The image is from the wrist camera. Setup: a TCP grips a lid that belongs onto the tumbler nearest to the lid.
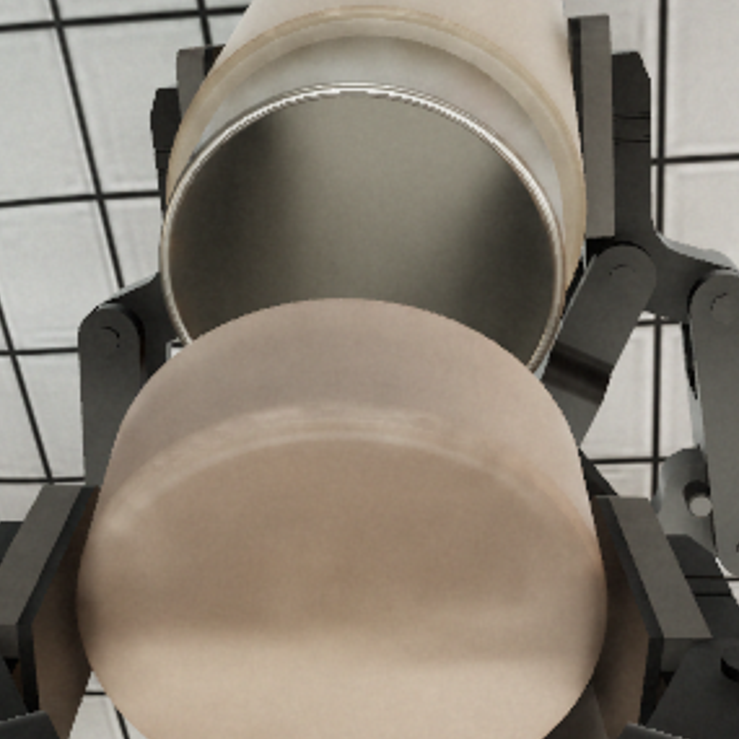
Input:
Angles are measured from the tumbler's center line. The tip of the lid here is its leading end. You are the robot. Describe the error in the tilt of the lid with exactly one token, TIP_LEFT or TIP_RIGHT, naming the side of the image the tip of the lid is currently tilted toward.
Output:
TIP_LEFT

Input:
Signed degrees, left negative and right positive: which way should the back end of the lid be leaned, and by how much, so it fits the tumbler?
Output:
-5.0°

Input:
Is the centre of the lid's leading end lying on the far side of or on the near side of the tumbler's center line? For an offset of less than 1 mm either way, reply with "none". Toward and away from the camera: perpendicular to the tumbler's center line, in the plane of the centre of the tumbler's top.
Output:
Far side

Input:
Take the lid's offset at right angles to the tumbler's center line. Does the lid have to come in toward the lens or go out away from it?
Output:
in

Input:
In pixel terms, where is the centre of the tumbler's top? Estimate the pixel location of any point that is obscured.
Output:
(359, 284)

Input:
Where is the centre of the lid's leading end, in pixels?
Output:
(345, 504)

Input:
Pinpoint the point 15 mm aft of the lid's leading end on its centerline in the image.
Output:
(343, 577)

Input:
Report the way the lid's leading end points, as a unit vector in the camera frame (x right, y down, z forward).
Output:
[0.01, -0.57, 0.82]

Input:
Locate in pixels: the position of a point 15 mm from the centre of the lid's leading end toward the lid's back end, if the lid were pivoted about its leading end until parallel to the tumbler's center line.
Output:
(333, 575)

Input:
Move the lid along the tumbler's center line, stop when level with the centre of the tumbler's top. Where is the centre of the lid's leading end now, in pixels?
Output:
(359, 428)
